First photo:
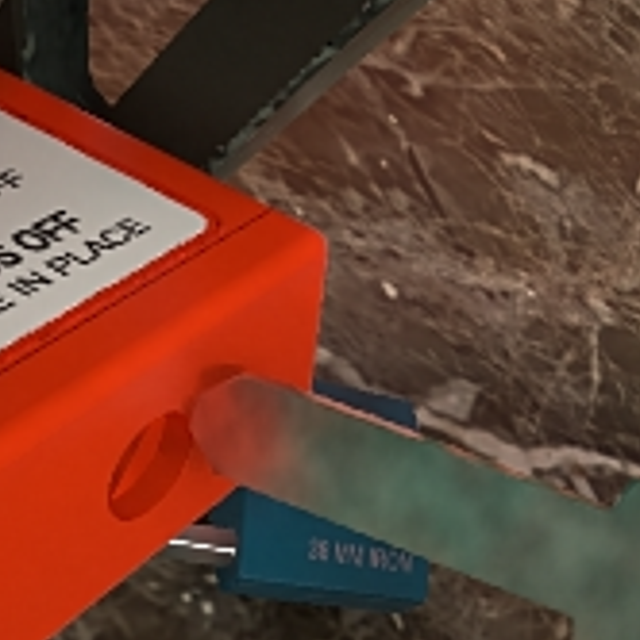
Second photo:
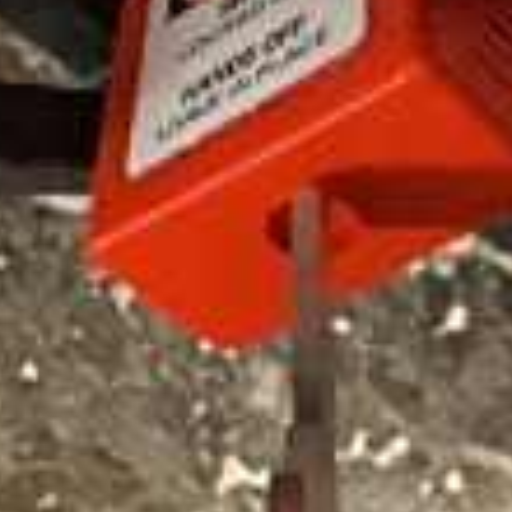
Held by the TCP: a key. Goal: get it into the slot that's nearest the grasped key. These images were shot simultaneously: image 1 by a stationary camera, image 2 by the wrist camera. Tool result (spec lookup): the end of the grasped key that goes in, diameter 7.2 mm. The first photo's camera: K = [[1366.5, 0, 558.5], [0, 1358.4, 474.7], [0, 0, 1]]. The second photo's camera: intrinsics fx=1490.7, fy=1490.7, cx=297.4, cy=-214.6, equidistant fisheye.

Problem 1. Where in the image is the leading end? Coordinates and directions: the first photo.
[199, 408]

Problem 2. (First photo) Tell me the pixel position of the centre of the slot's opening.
[151, 466]

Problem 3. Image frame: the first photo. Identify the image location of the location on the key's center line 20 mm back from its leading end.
[468, 512]

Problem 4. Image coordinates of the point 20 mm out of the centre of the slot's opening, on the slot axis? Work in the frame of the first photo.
[397, 608]

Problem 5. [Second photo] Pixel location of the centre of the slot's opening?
[313, 228]

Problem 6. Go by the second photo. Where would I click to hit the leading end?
[311, 201]

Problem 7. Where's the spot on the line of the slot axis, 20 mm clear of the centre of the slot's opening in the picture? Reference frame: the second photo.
[309, 420]

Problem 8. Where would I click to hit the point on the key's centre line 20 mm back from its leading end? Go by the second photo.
[313, 376]

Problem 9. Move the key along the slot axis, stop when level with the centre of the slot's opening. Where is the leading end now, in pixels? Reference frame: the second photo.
[312, 190]

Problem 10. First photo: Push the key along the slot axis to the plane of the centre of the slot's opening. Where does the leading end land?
[184, 400]

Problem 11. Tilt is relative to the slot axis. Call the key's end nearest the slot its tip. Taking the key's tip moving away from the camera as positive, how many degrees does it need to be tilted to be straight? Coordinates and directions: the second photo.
-7°

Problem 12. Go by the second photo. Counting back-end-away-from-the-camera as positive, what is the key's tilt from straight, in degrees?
-7 degrees
